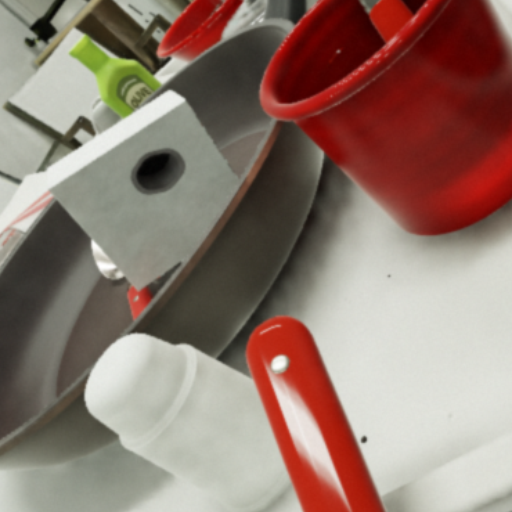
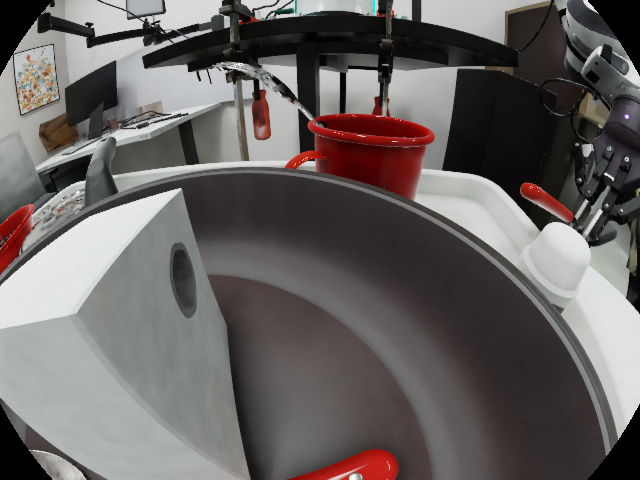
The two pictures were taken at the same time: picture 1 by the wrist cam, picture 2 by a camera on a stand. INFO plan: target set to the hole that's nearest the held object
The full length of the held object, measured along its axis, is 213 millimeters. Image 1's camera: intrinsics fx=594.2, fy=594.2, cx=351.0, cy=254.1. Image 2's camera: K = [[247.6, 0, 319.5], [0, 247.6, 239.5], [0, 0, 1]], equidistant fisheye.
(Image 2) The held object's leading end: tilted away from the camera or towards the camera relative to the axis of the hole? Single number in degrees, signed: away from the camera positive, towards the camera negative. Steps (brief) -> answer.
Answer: Leading end at x=525, y=188
50 mm back along its center line: x=553, y=206
If it were straight, that would be at x=547, y=183
The difference has a component of 1.8 px towards the camera
At about 1.02 px/mm, that's 1.8 / 1.02 = 1.8 mm
Its back end leans asin(1.8 / 50) = 2° that way, so its leading end points away from the camera
=> 2

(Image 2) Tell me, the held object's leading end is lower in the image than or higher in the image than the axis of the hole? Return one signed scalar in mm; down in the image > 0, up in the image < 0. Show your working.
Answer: Leading end at x=525, y=188, hole at x=184, y=278
Gap along the axis ≈ 189.8 mm
Pushed straight in, it lands at x=182, y=270
Its miss has a component of 8.3 px up in the image
Scale that way ≈ 3.22 px/mm
Offset = 8.3 / 3.22 = 2.6 mm
=> -2.6

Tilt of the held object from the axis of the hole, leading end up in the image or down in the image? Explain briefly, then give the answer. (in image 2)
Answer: Leading end at x=525, y=188
50 mm back along its center line: x=553, y=206
If it were straight, that would be at x=547, y=183
The difference has a component of 23.5 px down in the image
At about 1.27 px/mm, that's 23.5 / 1.27 = 18.5 mm
Its back end leans asin(18.5 / 50) = 22° that way, so its leading end points up in the image
=> Up
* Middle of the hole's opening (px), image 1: x=158, y=171
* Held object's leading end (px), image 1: x=269, y=322
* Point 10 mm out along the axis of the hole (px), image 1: x=161, y=175
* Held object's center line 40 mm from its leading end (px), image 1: x=323, y=457
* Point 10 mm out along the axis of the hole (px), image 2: x=213, y=270
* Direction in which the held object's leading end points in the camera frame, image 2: [-0.96, -0.15, -0.22]
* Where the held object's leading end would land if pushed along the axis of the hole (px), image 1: x=157, y=166

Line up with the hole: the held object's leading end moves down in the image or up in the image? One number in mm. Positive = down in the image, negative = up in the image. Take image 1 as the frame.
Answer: 2.6

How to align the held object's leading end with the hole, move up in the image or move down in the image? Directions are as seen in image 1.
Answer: Down

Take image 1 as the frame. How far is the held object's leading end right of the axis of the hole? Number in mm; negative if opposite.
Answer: -0.3
